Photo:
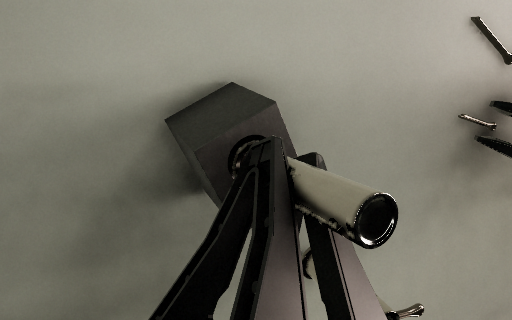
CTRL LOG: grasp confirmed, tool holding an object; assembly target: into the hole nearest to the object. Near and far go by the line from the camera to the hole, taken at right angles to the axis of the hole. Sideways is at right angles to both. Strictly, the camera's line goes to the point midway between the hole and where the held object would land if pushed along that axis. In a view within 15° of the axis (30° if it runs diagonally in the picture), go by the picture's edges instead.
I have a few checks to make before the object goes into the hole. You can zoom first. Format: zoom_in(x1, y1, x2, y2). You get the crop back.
zoom_in(170, 100, 380, 310)
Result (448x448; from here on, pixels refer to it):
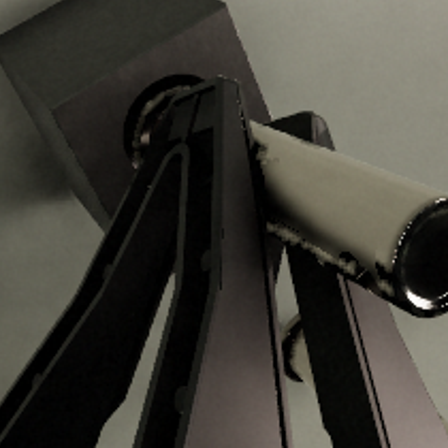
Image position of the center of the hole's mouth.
(175, 128)
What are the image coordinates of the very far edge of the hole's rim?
(211, 157)
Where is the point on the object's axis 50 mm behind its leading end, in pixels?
(362, 222)
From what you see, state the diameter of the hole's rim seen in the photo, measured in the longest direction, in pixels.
113 px
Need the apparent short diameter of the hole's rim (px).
95 px
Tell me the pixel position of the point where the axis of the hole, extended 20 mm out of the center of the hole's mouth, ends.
(225, 168)
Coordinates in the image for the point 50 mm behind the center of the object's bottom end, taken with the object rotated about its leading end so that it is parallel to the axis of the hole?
(342, 271)
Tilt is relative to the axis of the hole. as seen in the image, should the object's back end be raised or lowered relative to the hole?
it should be lowered.
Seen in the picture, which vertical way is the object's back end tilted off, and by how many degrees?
Up, 7°
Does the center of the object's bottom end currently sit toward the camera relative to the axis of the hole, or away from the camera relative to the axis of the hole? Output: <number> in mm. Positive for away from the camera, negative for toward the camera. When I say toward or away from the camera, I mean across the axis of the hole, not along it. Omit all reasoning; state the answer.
-3.7
